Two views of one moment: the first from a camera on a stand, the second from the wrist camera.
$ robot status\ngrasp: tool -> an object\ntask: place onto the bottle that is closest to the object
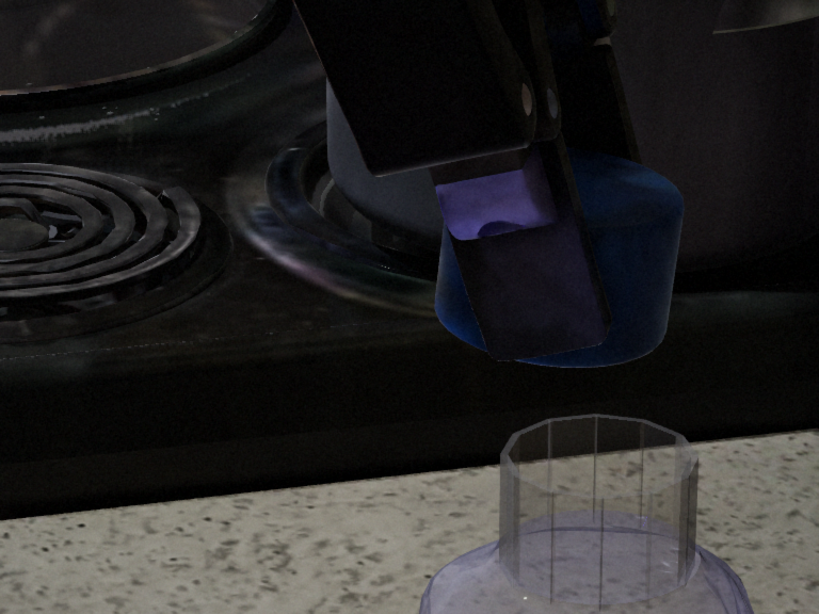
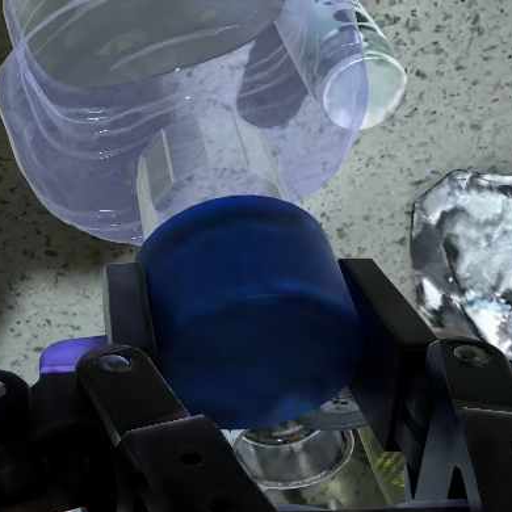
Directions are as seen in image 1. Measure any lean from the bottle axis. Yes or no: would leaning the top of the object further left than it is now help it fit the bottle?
yes
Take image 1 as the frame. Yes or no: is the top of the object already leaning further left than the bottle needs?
no
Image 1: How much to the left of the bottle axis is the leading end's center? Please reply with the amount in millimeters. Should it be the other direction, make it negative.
+9.6
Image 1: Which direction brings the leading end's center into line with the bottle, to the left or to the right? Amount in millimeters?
9.6 mm right
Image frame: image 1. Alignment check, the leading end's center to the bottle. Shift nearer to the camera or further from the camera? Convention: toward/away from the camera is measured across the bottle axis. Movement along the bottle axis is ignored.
Further
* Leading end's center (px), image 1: (549,322)
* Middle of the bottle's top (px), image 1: (599,455)
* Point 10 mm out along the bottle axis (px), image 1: (600,405)
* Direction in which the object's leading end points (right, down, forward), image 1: [-0.10, 0.92, 0.39]
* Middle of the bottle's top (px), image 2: (217,225)
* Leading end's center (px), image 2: (229,268)
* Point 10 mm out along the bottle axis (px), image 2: (224,251)
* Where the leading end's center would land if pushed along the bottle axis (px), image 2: (210,194)
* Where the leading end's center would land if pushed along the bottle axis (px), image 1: (546,456)
